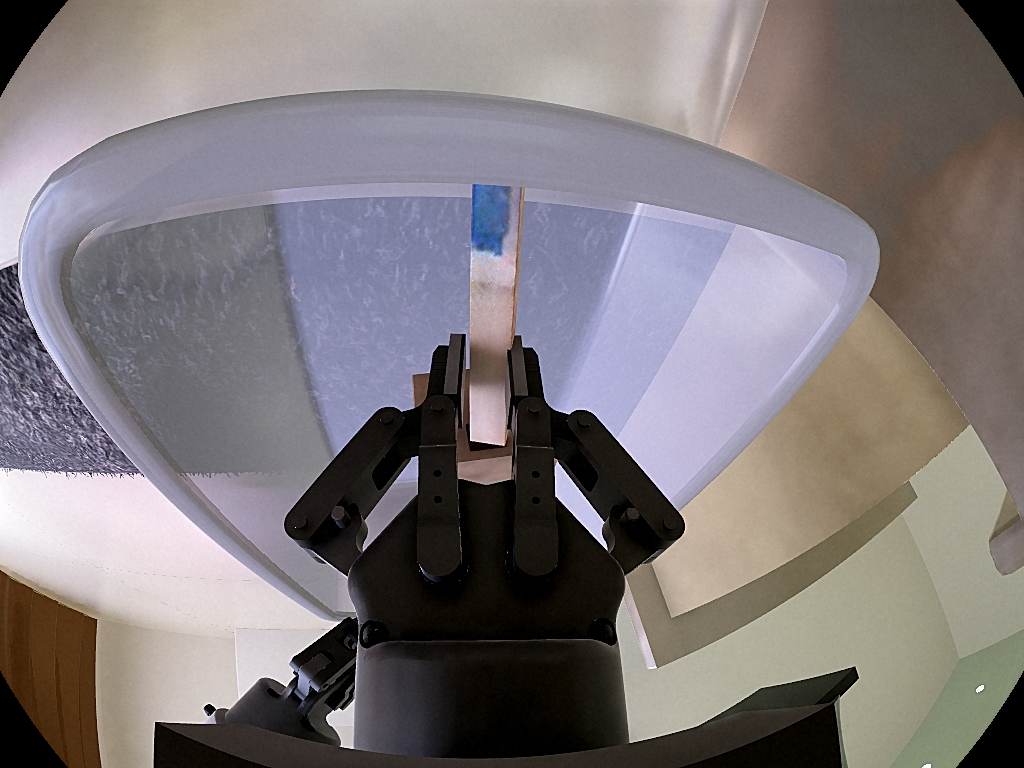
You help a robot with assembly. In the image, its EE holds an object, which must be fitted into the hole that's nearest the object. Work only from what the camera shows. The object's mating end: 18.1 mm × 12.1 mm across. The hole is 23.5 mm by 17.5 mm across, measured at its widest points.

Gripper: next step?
Swing the object's rear end 15° to the near side, pivoting on its leading end. Turn it 21° counterclockwise, as seen from its rear end. Move the object 2.9 mm to the far side. Then guide it straight in.

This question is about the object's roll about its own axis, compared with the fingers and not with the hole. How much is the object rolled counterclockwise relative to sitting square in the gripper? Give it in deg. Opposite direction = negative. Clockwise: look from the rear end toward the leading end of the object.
-11

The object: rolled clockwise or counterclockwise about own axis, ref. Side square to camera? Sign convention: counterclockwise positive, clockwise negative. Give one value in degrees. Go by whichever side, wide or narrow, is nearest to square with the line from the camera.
-9

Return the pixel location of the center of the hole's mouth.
[489, 434]

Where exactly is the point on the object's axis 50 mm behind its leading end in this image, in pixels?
[492, 350]

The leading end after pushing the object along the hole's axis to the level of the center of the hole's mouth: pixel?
[489, 439]

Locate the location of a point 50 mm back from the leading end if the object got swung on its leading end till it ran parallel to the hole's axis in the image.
[494, 369]
